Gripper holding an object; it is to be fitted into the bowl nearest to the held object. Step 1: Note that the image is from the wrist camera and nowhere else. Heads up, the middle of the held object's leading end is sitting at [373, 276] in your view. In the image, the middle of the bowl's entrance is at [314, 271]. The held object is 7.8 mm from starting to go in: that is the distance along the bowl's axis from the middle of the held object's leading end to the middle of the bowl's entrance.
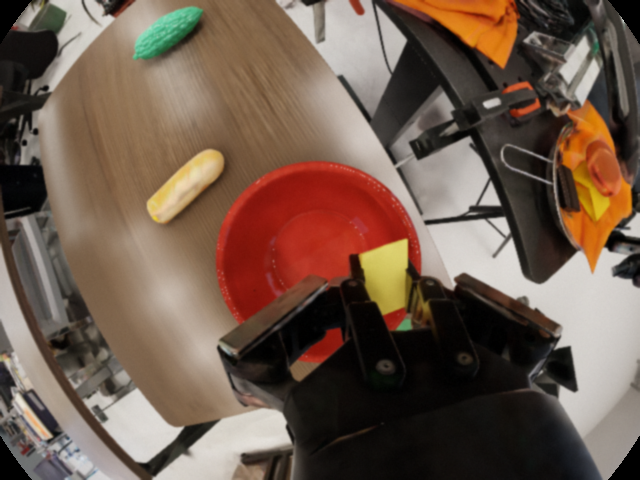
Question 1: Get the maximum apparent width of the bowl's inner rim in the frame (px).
192

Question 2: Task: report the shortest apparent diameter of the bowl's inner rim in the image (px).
186

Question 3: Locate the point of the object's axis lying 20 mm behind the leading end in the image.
[378, 279]

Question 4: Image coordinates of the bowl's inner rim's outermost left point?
[221, 268]

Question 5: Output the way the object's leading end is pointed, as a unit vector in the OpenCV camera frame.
[0.05, 0.07, 1.00]

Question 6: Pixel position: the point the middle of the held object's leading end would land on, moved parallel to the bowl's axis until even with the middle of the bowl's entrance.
[371, 274]

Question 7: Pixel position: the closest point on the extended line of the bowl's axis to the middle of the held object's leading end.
[314, 274]

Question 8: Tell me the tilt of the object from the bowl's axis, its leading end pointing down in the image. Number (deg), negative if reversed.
11

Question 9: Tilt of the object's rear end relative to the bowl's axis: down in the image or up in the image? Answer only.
up

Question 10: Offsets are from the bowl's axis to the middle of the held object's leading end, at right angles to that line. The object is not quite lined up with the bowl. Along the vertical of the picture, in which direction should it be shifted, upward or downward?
Upward

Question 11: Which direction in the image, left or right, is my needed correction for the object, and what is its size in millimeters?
Left, 42 mm

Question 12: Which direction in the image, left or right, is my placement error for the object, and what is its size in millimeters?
Right, 42 mm
